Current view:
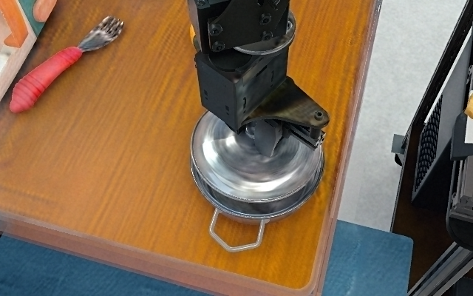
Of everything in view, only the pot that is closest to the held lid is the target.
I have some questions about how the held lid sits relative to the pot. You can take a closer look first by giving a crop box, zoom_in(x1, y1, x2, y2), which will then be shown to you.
zoom_in(150, 20, 380, 250)
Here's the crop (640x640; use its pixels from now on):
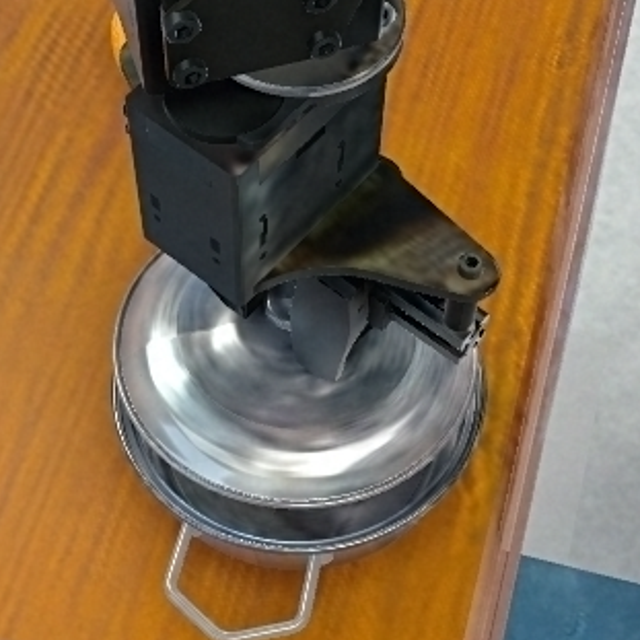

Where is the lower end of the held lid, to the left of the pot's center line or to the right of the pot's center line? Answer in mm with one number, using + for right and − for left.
0

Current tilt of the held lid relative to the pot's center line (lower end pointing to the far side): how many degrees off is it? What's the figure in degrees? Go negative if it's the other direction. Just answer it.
-2.2

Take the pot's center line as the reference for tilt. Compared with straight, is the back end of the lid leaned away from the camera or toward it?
Away from the camera

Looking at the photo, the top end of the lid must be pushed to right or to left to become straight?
left

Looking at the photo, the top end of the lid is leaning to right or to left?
right

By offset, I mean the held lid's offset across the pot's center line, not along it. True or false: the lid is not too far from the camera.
False

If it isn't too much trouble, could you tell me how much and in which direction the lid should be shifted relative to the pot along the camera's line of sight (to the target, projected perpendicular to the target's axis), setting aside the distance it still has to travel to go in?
4 mm toward the camera
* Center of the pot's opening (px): (297, 379)
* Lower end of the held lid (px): (298, 350)
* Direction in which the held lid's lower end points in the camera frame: [0.01, 0.54, 0.84]
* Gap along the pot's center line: 9 mm
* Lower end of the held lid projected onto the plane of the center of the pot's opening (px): (298, 366)
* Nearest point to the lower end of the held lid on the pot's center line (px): (297, 363)
